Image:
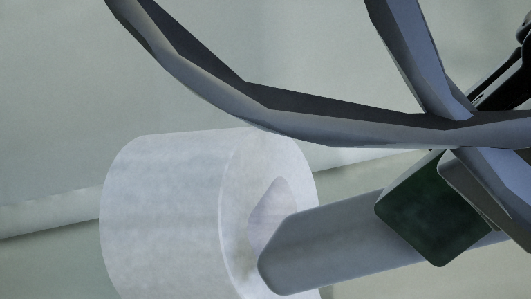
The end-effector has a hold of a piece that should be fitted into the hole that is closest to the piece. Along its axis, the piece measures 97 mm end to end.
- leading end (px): (275, 258)
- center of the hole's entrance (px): (272, 220)
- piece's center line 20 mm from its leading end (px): (336, 241)
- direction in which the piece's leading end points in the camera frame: [-0.76, 0.25, 0.60]
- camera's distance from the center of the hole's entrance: 45.4 cm
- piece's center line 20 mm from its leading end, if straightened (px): (342, 256)
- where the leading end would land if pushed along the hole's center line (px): (246, 259)

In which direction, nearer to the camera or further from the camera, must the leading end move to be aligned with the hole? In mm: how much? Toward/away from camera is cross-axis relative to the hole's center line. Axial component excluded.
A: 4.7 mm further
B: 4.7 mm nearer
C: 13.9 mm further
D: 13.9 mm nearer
C

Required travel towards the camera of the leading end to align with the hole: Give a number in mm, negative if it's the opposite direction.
-13.9

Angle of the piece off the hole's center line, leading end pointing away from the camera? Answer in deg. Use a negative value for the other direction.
6

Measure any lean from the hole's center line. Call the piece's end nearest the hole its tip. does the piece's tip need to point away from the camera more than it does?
no
